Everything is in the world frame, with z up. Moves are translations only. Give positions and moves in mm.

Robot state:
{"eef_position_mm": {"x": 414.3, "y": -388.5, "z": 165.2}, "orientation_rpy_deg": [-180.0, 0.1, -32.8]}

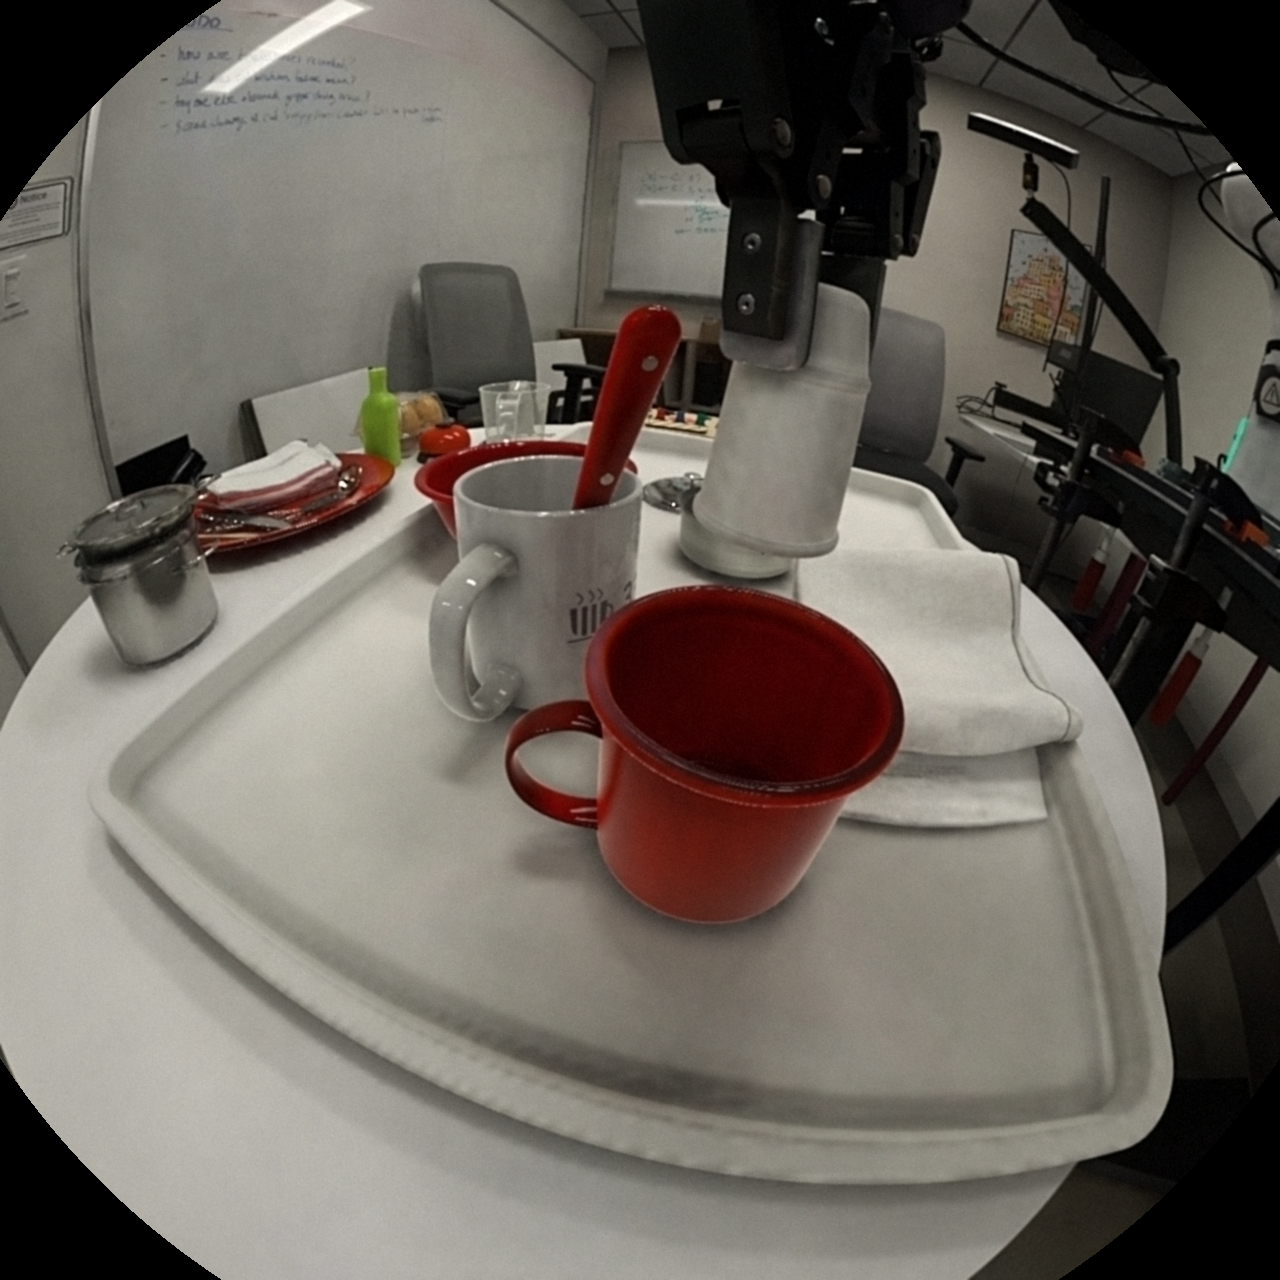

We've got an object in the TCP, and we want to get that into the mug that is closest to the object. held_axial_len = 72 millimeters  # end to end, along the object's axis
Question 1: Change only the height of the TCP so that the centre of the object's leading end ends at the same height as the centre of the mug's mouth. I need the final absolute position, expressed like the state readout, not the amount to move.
{"x": 414.3, "y": -388.5, "z": 136.0}
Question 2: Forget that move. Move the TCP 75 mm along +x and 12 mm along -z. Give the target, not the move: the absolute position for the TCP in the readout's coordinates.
{"x": 489.3, "y": -388.5, "z": 153.2}
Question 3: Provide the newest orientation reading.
[-180.0, 0.1, -32.8]
